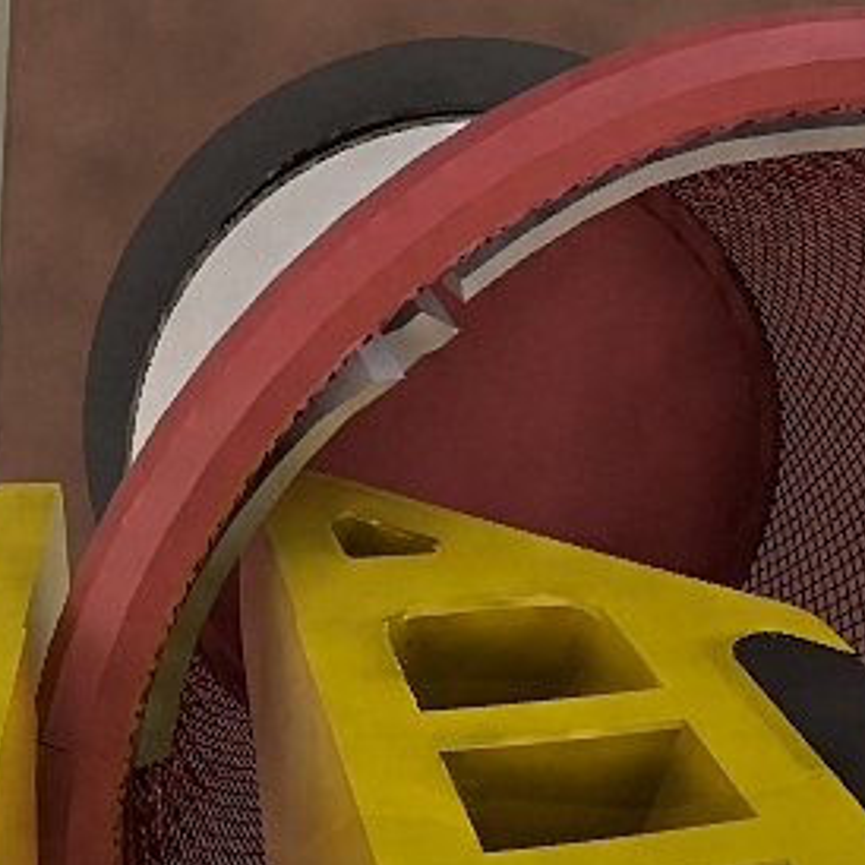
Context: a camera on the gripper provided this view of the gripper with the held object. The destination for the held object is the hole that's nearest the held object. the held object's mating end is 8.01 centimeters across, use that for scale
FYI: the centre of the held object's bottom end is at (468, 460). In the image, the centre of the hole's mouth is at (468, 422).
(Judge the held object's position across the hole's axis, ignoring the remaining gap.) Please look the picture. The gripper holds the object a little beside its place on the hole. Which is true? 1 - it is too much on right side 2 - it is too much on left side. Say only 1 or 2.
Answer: 2
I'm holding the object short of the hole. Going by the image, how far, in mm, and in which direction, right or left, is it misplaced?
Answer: 1.9 mm, left
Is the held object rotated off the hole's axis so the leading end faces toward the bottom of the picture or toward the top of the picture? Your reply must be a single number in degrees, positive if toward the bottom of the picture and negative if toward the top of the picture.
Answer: -6
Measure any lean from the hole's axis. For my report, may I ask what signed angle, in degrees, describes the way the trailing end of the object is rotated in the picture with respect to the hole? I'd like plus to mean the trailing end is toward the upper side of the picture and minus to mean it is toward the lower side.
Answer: -6°
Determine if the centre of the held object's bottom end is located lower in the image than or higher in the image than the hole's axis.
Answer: Lower
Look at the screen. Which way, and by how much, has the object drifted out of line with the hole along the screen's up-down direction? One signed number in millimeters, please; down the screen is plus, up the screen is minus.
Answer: +2.8 mm
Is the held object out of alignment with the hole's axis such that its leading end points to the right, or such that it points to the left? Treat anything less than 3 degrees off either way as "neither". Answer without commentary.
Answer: Left
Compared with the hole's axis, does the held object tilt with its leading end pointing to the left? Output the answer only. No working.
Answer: Yes
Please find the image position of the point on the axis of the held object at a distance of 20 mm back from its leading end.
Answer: (511, 503)
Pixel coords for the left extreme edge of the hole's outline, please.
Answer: (148, 424)
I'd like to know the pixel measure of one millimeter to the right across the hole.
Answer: 7.8
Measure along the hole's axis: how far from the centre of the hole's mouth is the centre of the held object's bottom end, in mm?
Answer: Hard to tell when looking along the axis: probably 4 to 25 mm. A side view would help.
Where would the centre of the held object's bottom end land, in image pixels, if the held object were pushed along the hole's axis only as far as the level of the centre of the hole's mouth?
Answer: (452, 445)
